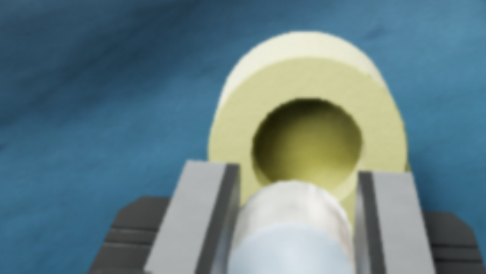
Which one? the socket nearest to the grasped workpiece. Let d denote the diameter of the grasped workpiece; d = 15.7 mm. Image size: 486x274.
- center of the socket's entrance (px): [308, 154]
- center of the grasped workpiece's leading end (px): [291, 238]
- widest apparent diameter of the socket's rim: 115 px
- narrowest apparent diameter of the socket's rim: 113 px
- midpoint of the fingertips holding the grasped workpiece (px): [294, 261]
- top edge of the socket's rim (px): [308, 97]
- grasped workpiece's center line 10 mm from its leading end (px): [290, 266]
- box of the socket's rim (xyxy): [250, 97, 366, 211]
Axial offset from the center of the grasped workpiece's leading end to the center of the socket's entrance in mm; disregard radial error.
Unclear when looking along the axis: roughly 40 to 61 mm. A look from the side would settle it.
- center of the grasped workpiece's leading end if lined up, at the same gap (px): [314, 227]
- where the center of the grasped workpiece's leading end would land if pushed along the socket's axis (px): [290, 163]
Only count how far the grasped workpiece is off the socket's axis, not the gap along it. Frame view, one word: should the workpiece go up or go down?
up
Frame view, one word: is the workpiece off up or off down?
down
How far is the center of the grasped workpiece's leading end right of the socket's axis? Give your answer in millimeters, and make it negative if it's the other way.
-3.0
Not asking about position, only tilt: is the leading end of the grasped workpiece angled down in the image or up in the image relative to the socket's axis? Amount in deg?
2.5 degrees up
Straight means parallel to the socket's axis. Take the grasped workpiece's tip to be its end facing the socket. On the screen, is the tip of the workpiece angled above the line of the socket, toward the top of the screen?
Yes
